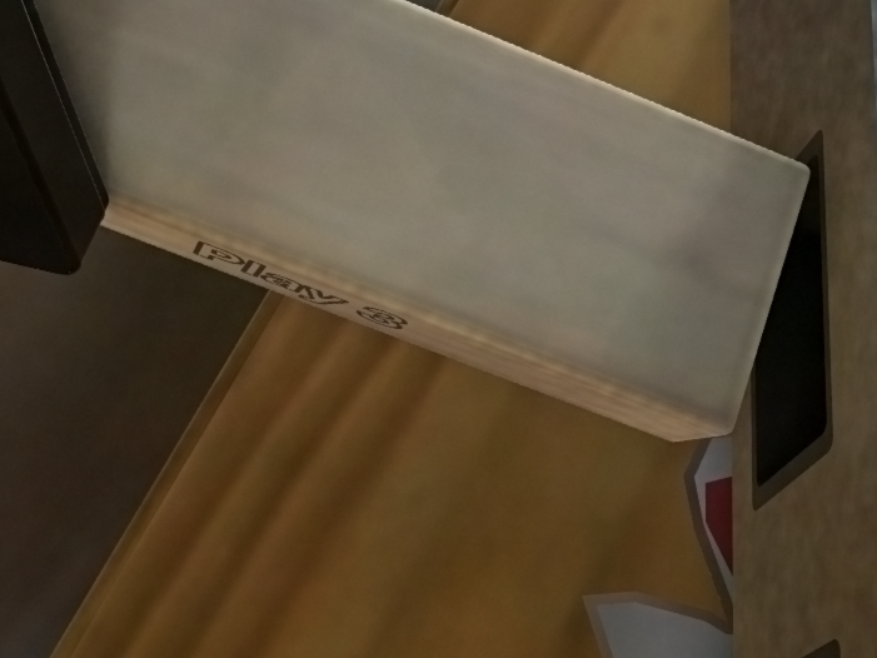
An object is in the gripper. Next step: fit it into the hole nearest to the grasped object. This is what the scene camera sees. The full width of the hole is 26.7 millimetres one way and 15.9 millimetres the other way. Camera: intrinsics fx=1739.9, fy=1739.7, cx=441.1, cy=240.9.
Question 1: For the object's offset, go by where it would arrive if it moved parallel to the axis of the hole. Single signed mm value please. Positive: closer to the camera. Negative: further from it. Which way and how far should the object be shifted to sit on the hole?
-2.7

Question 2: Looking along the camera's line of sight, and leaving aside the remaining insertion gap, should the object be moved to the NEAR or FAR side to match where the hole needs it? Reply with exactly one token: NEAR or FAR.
FAR

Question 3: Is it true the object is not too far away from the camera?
Yes

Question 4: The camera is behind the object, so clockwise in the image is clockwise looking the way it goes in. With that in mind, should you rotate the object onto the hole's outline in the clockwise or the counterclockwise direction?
Rotate it in the counterclockwise direction.

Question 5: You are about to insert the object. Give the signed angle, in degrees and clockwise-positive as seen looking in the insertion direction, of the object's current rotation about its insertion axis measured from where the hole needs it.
+16°

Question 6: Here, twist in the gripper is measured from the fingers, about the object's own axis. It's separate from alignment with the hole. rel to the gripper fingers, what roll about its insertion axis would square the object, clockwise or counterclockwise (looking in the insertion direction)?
counterclockwise

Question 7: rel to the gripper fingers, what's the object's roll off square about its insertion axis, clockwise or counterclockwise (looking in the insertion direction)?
clockwise

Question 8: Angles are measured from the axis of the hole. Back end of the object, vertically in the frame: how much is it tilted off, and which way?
12°, up

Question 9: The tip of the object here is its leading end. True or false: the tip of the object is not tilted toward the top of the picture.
True
